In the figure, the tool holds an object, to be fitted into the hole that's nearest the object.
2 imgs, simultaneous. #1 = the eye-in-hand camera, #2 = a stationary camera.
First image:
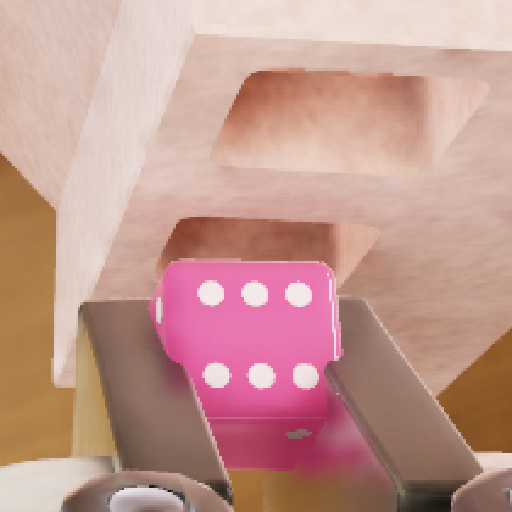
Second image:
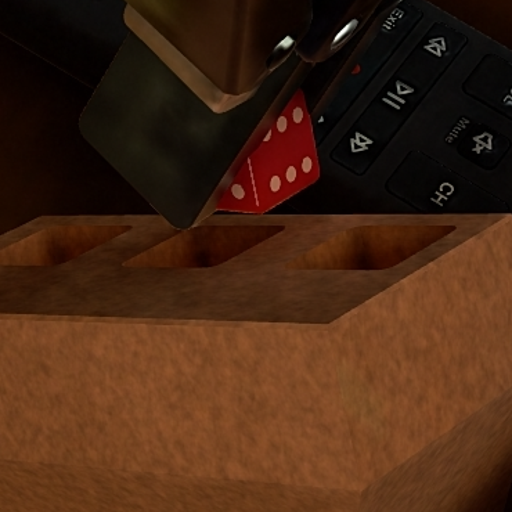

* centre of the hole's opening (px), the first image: [260, 256]
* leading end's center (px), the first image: [232, 288]
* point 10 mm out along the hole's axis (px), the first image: [261, 364]
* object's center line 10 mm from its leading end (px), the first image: [241, 400]
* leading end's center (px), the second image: [254, 195]
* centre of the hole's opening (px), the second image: [203, 245]
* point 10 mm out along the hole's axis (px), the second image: [188, 175]
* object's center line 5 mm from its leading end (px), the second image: [247, 160]
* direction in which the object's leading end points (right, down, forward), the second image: [0.19, 0.94, 0.29]
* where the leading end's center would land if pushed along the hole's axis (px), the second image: [263, 236]
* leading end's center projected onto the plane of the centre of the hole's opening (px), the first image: [232, 224]
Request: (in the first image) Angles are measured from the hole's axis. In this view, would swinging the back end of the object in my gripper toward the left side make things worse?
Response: No
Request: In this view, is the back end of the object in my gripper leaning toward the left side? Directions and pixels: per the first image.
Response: No
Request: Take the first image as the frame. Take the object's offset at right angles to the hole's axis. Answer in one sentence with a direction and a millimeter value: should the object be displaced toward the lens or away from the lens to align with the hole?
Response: It should be displaced 8 mm away from the lens.
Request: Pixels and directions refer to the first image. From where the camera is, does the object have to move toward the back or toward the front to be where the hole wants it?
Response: back
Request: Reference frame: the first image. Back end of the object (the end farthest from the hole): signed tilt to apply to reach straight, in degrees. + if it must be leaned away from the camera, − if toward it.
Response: 4°
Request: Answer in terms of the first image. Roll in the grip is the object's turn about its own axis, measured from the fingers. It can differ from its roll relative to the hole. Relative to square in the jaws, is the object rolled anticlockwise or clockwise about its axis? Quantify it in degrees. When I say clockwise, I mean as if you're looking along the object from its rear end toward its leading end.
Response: 2 degrees clockwise
